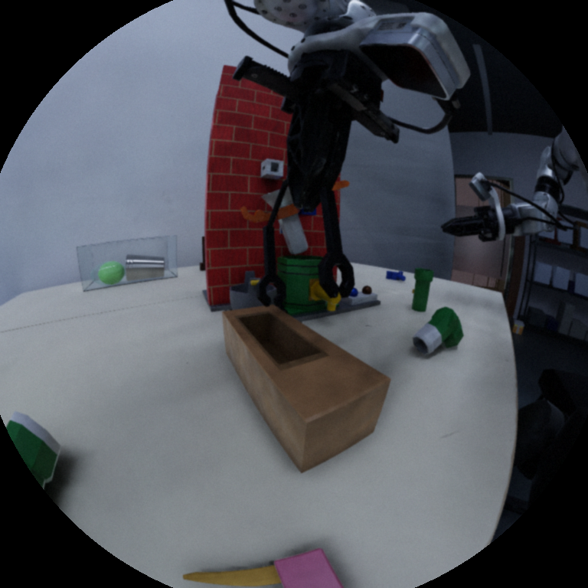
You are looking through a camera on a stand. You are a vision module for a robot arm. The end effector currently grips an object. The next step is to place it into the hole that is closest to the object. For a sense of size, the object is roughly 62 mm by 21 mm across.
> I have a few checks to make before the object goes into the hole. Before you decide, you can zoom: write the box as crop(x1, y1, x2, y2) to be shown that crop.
crop(180, 110, 480, 410)
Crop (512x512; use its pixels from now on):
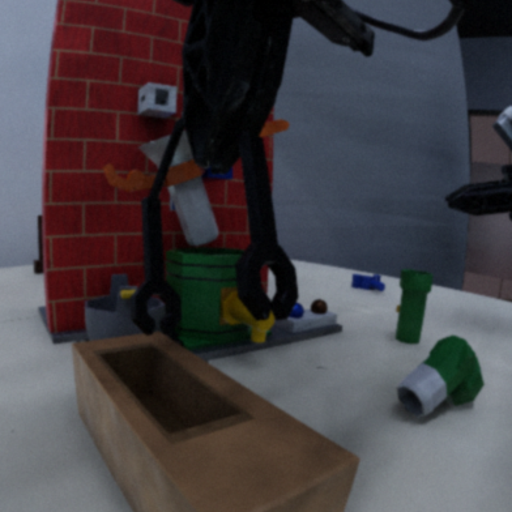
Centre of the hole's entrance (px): [158, 379]
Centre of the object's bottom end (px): [205, 328]
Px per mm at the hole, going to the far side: 1.2
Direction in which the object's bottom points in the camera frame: [0.07, 0.99, -0.09]
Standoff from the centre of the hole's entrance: 19.6 mm
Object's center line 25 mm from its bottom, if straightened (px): [207, 252]
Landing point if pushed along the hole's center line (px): [203, 382]
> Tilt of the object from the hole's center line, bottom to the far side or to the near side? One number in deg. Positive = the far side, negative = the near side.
-20
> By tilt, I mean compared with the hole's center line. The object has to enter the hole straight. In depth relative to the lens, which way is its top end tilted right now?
Away from the lens
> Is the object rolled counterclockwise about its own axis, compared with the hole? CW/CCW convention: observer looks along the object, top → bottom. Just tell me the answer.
Yes
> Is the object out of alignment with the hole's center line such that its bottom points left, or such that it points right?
Right
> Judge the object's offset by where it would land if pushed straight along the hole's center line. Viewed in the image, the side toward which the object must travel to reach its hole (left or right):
Left
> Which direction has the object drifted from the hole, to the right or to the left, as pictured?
It has drifted to the right.
